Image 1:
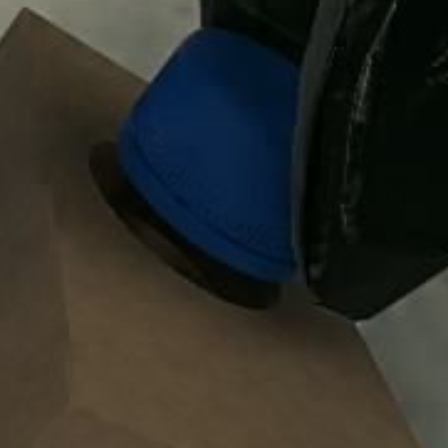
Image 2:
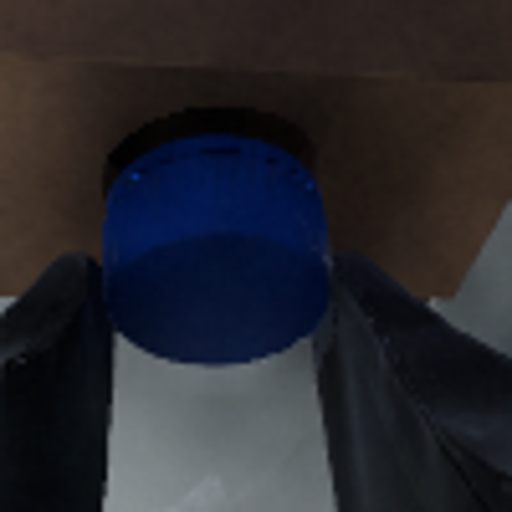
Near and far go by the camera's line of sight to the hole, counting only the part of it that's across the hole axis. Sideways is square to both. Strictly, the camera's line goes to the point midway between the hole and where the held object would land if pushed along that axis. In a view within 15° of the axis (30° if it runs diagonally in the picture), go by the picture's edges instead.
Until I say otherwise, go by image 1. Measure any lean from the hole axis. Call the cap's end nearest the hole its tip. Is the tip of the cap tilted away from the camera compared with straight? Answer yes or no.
yes

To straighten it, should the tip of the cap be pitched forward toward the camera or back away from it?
The tip should be pitched forward toward the camera.

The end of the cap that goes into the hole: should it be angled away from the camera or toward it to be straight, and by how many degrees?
Toward the camera, 5°
